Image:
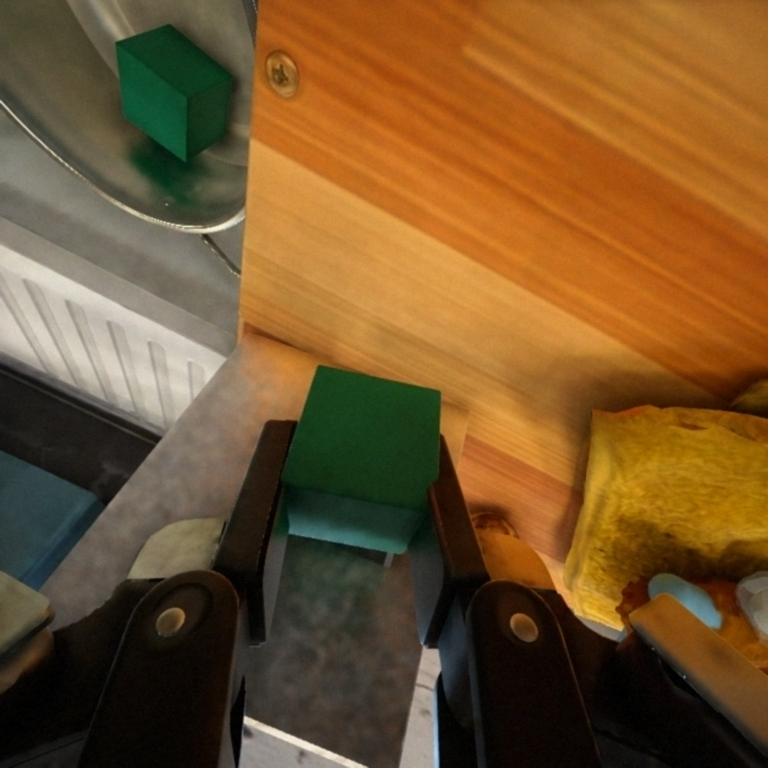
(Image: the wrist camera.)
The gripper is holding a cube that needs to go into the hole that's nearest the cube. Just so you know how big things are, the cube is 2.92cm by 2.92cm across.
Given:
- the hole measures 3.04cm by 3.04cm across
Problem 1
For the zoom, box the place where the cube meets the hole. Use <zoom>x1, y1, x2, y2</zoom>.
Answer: <zoom>190, 350, 460, 620</zoom>
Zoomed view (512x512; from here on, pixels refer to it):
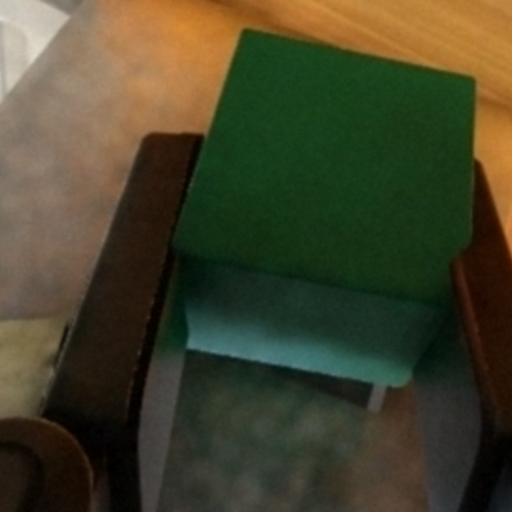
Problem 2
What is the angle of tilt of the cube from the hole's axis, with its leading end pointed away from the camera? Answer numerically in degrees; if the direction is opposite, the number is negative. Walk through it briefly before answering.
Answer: If it were straight, the cube would be seen about 23° from end-on
It's seen about 24° from end-on
Its rear end leans 24 - 23 = 1° farther from the camera, so its leading end points closer to the camera
Answer: -1
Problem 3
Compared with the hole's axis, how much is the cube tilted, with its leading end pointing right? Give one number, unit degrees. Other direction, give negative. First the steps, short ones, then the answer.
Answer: Leading end at (311, 259)
20 mm back along its center line: (331, 191)
If it were straight, that would be at (329, 193)
The difference has a component of 1.8 px right
At about 8.53 px/mm, that's 1.8 / 8.53 = 0.2 mm
Its rear end leans asin(0.2 / 20) = 1° that way, so its leading end points left
Answer: -1
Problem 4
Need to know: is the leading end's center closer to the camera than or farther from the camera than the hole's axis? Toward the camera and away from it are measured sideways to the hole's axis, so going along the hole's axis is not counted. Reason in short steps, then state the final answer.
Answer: Leading end at (311, 259), hole at (310, 268)
Gap along the axis ≈ 4.8 mm
Pushed straight in, it lands at (308, 272)
Its miss has a component of 5.1 px closer to the camera
Scale that way ≈ 6.7 px/mm
Offset = 5.1 / 6.7 = 0.8 mm
Answer: Closer
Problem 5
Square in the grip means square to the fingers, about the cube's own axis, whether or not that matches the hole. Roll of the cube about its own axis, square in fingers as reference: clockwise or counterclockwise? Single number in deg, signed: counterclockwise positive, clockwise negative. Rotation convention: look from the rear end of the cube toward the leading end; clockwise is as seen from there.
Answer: -7
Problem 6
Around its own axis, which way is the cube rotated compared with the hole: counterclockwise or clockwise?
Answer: Counterclockwise
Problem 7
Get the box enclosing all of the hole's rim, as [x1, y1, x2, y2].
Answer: [163, 148, 434, 414]
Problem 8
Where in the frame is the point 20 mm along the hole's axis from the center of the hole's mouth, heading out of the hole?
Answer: (326, 206)
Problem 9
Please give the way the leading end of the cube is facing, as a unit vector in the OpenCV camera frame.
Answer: [-0.18, 0.61, 0.77]
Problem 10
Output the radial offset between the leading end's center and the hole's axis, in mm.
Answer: 0.8 mm
